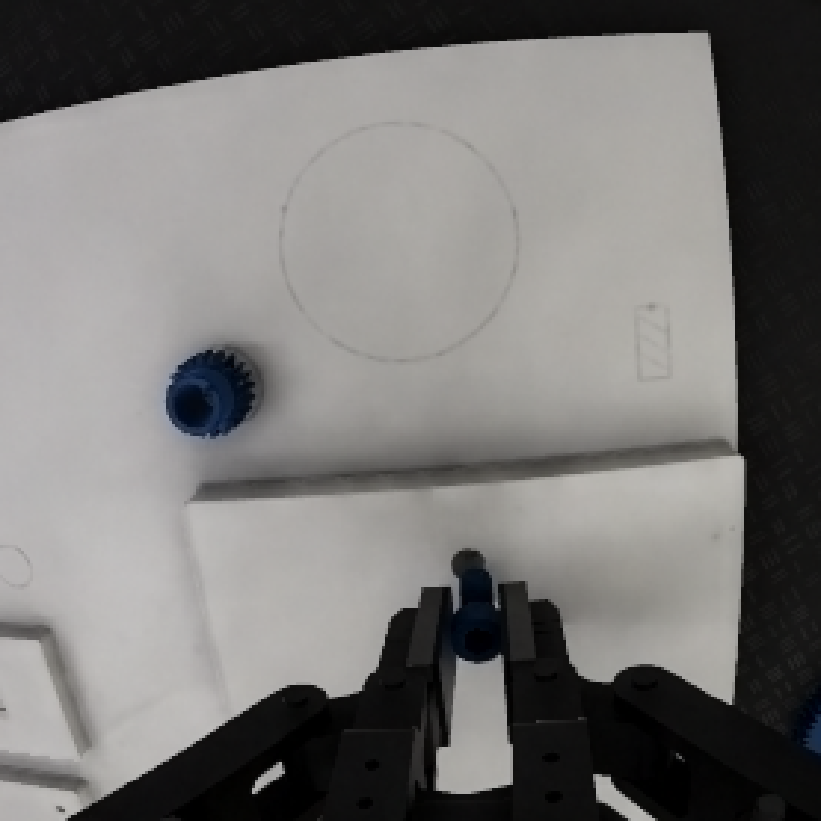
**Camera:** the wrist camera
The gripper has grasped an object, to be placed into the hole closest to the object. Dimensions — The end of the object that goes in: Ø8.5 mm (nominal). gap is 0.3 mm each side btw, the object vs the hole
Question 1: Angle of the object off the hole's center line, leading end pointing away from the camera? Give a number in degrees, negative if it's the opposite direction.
-4

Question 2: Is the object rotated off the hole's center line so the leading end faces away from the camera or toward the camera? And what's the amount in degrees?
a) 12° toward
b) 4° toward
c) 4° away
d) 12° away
b

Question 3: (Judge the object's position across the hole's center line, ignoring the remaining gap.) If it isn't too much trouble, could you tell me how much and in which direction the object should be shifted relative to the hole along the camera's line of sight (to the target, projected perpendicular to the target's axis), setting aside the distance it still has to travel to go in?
4 mm toward the camera

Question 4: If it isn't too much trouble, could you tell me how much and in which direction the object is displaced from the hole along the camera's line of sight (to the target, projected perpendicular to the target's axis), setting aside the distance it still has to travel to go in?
4 mm away from the camera

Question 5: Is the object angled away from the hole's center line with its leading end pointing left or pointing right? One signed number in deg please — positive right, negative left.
0

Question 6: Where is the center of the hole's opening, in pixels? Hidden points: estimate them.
(468, 565)

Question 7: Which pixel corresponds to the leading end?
(475, 579)

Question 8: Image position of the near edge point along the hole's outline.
(468, 550)

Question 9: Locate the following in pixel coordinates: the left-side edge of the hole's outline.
(451, 565)

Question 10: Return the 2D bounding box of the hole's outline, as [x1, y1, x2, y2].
[451, 550, 485, 580]

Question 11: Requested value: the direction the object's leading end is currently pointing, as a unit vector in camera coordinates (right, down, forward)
[0.03, -0.22, 0.97]

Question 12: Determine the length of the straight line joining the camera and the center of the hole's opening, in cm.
20.5 cm

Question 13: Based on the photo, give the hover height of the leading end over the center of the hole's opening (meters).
0.001 m

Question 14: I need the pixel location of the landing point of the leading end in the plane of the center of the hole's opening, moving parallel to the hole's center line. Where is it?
(475, 579)

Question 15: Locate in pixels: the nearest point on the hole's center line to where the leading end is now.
(468, 566)
